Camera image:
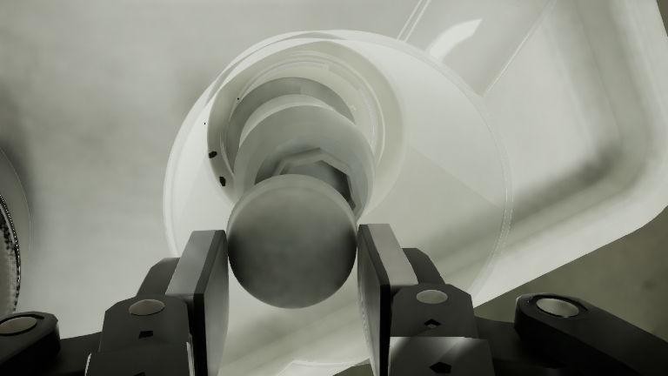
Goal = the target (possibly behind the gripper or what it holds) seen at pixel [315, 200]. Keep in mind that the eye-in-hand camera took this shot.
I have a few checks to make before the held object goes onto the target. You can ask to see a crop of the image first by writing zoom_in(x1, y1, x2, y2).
zoom_in(160, 80, 410, 330)
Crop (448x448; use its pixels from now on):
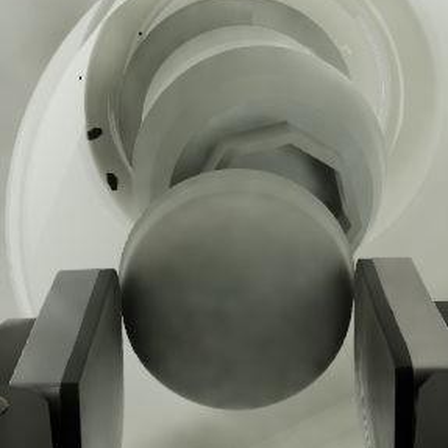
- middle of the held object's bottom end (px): (237, 283)
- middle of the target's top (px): (278, 216)
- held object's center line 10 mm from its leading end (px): (237, 311)
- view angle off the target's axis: 18°
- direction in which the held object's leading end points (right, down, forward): [-0.05, -0.26, 0.96]
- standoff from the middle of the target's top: 1.72 cm
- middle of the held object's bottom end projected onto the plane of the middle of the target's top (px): (227, 241)
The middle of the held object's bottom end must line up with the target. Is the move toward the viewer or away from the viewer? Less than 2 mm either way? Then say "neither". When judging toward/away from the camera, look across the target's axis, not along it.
neither
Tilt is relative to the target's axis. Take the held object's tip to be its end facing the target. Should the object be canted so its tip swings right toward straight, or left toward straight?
Left
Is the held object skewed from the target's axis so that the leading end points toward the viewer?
no
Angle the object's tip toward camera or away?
toward
